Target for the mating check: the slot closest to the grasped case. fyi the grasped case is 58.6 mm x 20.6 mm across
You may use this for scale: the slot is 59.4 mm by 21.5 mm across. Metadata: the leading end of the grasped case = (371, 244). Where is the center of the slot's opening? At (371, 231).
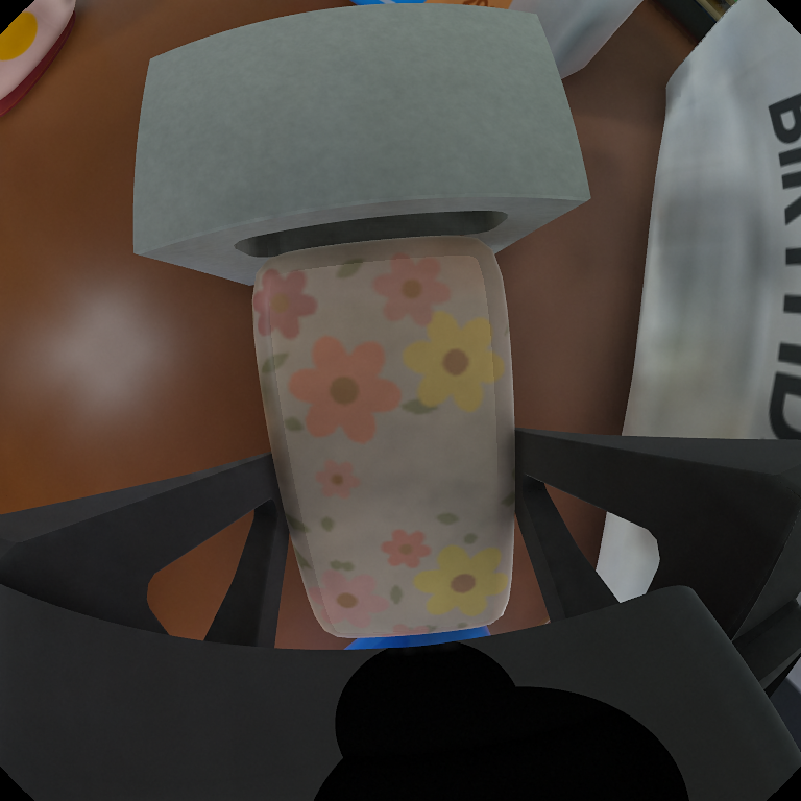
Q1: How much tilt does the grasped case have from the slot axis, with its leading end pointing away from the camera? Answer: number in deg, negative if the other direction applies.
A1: 0.7

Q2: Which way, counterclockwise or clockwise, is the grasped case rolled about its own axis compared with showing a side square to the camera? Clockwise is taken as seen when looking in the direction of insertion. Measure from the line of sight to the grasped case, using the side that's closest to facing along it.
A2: Counterclockwise

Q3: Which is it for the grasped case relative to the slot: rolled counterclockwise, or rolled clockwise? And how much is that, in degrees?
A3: 2.0 degrees counterclockwise

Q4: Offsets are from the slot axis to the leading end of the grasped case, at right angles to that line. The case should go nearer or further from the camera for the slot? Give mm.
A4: Nearer, 6 mm.

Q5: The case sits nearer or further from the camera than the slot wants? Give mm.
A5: Further, 6 mm.
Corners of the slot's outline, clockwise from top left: (224, 243), (517, 210), (488, 233), (257, 260)
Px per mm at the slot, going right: 4.5
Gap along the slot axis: 2 mm
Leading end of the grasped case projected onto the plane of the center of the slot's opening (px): (371, 237)
